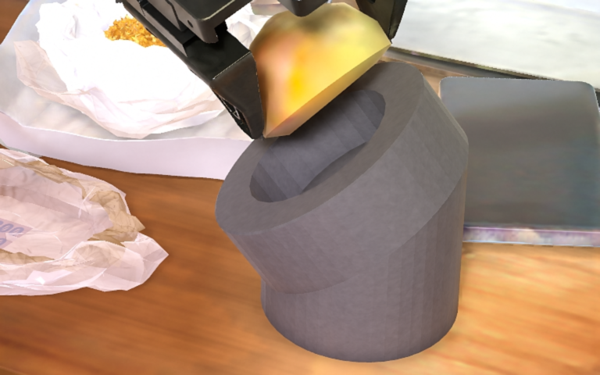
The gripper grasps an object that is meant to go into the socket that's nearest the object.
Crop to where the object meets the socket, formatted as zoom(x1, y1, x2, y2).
zoom(220, 0, 550, 330)
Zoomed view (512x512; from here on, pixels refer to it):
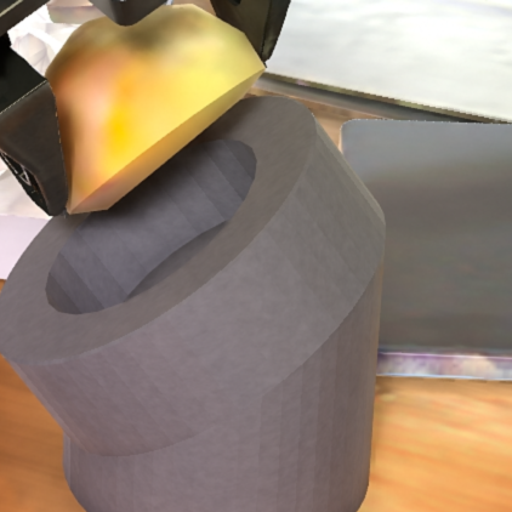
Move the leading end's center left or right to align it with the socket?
left
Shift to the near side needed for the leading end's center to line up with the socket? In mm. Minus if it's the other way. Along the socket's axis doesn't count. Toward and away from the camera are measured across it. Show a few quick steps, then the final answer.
Leading end at (178, 153), socket at (149, 225)
Gap along the axis ≈ 10.5 mm
Pushed straight in, it lands at (201, 183)
Its miss has a component of 2.5 px to the far side
Scale that way ≈ 1.51 px/mm
Offset = 2.5 / 1.51 = 1.7 mm
=> 1.7
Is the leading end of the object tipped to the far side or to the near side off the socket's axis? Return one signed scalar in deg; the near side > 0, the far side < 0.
23
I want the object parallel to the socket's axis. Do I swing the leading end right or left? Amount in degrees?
left, 1°
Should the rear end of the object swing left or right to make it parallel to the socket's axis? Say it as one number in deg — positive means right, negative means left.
1
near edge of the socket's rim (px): (180, 267)
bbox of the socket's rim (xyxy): [45, 139, 256, 314]
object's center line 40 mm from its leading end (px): (81, 32)
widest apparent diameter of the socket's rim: 256 px
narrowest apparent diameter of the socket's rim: 101 px
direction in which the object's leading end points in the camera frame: [0.63, 0.78, 0.00]
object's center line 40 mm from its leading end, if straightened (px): (90, 37)
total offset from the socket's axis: 17.3 mm
